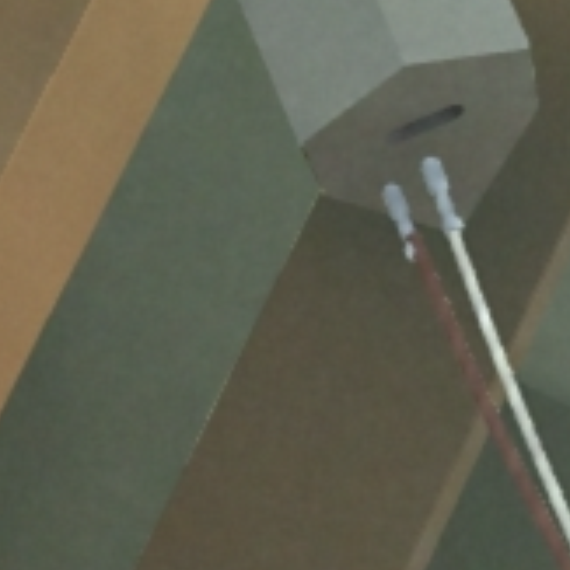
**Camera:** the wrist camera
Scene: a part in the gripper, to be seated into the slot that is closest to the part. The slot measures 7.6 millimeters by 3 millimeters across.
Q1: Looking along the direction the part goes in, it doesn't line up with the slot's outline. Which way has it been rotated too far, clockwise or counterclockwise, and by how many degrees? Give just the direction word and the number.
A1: counterclockwise 31.0

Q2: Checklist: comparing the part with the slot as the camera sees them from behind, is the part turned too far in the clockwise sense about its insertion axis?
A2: No

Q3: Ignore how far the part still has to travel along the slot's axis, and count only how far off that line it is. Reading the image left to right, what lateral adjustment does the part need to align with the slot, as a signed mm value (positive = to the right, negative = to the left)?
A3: +3.0 mm

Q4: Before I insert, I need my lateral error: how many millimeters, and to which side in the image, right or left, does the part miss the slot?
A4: 3.0 mm, left

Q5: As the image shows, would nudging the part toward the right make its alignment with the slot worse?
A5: No

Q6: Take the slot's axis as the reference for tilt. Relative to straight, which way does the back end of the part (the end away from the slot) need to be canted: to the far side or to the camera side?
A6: Far side

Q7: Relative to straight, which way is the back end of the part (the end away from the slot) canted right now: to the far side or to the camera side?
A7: Camera side
